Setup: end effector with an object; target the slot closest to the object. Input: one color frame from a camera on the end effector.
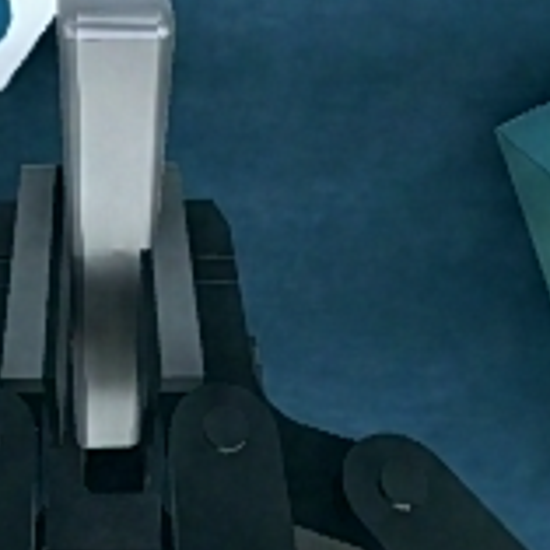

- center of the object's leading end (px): (104, 388)
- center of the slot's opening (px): (114, 423)
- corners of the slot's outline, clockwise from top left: (82, 363), (142, 362), (149, 492), (81, 492)
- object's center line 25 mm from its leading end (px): (105, 316)
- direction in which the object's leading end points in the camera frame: [0.01, 0.68, 0.73]
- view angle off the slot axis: 27°
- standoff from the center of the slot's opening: 3.3 mm

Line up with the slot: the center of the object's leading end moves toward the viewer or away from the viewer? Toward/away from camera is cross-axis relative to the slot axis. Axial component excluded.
toward

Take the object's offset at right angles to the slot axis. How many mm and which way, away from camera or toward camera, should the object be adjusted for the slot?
6.3 mm toward the camera.

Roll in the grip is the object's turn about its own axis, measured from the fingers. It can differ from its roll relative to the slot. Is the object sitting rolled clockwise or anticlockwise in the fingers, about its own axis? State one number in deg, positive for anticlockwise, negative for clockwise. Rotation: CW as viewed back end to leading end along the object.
2

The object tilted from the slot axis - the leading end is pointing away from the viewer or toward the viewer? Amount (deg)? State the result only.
1° toward

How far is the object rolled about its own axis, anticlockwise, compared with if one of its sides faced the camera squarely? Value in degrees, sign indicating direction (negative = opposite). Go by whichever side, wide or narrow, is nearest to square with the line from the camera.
4
